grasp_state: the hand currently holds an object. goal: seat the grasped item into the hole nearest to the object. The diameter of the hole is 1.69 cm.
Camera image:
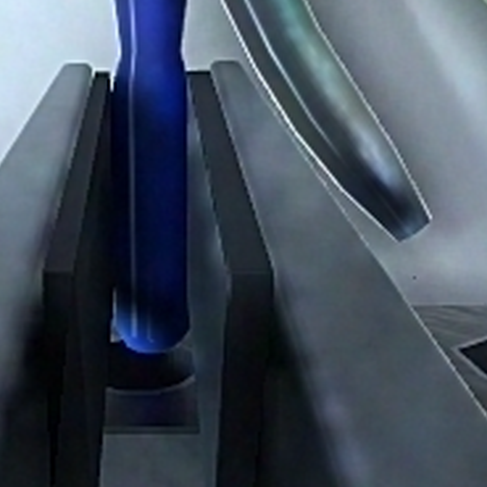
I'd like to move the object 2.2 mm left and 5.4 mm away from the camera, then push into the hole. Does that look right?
Not yet. That move goes the wrong way. Move the object 2.2 mm left and 5.4 mm toward the camera. Then slide it straight in.

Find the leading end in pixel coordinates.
(152, 342)

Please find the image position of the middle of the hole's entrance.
(137, 362)

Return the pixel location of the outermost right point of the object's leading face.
(185, 341)

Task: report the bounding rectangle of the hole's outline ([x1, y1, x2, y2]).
[77, 339, 197, 390]

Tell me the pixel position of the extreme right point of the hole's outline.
(197, 362)

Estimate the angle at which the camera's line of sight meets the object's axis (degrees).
65.8

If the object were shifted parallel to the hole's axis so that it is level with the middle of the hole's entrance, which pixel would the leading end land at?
(153, 346)

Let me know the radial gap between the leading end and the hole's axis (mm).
5.8
